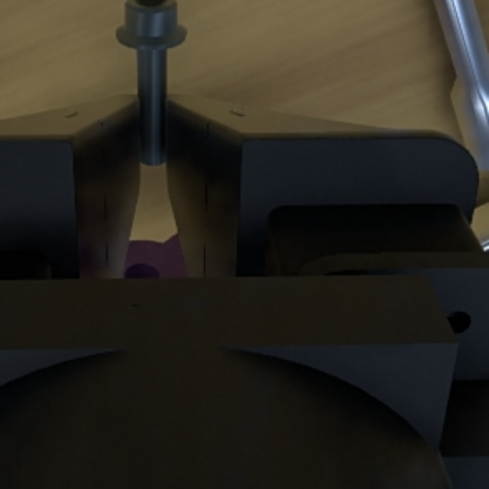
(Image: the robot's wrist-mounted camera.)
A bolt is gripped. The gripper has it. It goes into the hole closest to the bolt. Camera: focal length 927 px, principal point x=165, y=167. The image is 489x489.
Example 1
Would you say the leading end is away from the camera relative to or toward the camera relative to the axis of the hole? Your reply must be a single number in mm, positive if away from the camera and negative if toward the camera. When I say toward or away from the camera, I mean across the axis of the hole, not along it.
+7
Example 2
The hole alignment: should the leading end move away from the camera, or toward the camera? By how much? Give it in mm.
toward, 7 mm
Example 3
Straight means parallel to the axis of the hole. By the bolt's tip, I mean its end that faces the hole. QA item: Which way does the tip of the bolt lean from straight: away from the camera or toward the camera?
The tip leans 6° toward the camera.
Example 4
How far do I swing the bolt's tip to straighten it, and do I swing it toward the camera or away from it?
6°, away from the camera
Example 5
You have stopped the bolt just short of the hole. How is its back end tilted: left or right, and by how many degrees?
Left, 2°
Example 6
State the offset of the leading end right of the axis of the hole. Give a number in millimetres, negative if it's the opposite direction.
+2
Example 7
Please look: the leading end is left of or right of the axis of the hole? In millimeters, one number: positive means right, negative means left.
+2
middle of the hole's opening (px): x=141, y=275
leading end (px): x=153, y=159
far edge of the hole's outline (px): x=142, y=263
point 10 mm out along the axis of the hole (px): x=142, y=239
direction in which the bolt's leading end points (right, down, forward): [0.01, 0.86, 0.51]
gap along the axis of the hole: 25 mm
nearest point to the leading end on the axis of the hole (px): x=144, y=180
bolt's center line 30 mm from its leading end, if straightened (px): x=157, y=24
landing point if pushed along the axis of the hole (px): x=150, y=253
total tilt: 7 degrees
